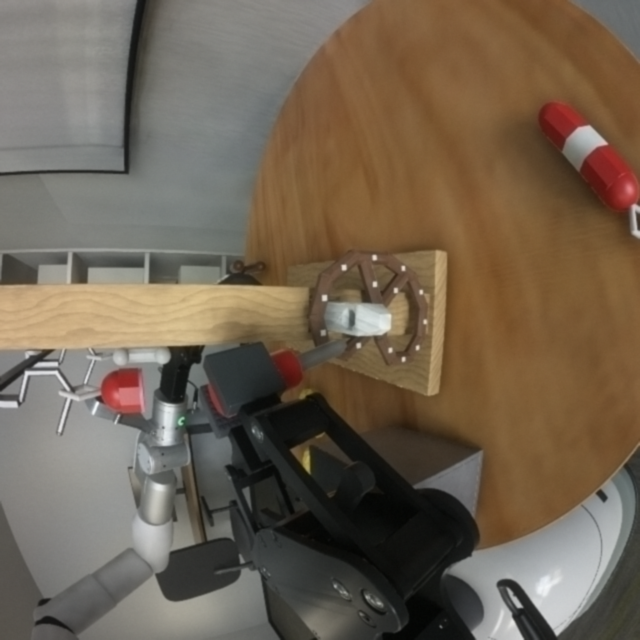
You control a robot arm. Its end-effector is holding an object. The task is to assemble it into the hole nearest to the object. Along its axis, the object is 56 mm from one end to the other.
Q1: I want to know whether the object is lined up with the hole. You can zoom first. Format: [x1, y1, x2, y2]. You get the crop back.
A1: [270, 280, 410, 420]
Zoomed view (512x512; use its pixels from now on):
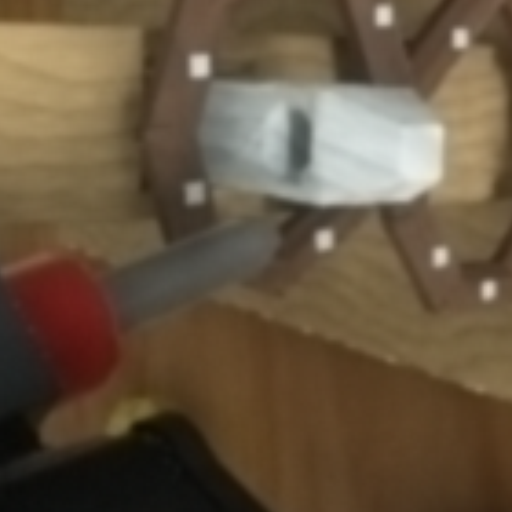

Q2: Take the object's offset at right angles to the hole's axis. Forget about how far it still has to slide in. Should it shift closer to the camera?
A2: No

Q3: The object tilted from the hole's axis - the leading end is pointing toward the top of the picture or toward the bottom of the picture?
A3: Up

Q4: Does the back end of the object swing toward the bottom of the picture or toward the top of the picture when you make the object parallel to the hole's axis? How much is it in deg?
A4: Up, 14°

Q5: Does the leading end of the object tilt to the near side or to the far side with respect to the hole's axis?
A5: Far side

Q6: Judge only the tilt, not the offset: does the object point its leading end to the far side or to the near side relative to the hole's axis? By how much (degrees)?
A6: Far side, 9°

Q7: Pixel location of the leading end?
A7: (273, 235)

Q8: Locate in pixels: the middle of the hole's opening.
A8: (287, 141)

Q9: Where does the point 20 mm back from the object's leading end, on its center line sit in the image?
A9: (133, 295)

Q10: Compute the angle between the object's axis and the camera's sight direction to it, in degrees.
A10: 48°

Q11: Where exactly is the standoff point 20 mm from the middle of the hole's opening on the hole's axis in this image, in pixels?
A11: (133, 143)

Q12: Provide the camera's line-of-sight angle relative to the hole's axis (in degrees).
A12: 54°

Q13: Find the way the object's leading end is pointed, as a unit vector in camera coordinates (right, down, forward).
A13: [0.74, -0.25, 0.63]

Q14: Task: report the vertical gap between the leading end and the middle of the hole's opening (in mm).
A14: 5.7 mm

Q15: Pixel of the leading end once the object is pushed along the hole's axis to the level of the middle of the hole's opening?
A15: (315, 232)

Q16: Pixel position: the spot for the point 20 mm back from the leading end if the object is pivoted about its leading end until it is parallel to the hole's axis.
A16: (109, 245)
